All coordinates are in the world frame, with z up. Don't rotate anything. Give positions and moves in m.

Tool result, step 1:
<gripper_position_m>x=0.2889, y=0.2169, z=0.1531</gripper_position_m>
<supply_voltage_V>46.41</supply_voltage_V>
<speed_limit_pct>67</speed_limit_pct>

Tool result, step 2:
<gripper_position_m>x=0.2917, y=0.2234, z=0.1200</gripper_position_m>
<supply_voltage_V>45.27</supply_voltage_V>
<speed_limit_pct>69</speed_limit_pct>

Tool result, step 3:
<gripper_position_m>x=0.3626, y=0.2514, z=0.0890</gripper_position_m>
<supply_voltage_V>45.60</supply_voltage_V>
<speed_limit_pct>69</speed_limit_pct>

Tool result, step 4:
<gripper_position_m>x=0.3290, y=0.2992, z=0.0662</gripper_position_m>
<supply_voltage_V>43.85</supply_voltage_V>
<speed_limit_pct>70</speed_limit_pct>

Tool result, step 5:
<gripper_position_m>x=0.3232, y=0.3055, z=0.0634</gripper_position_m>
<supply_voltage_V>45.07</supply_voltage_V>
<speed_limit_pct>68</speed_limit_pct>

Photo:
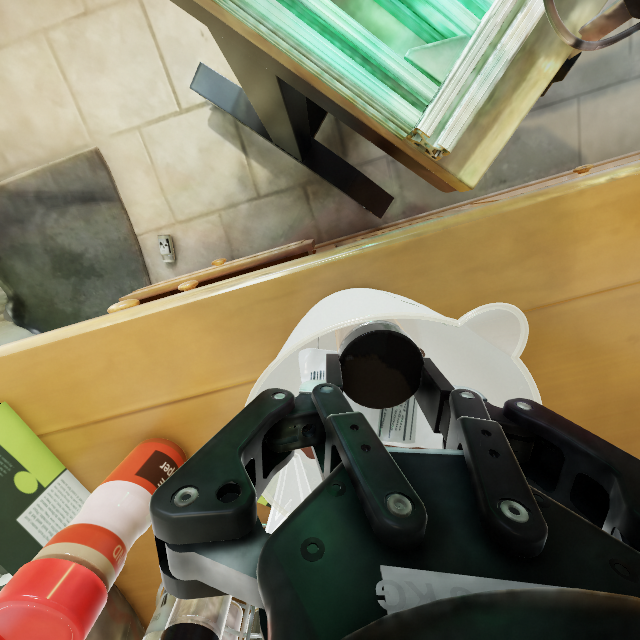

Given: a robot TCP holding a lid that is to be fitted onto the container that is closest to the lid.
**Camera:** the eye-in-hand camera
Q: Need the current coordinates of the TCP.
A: x=0.3232, y=0.3055, z=0.0634

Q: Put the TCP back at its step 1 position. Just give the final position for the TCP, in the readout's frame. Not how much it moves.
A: x=0.2889, y=0.2169, z=0.1531
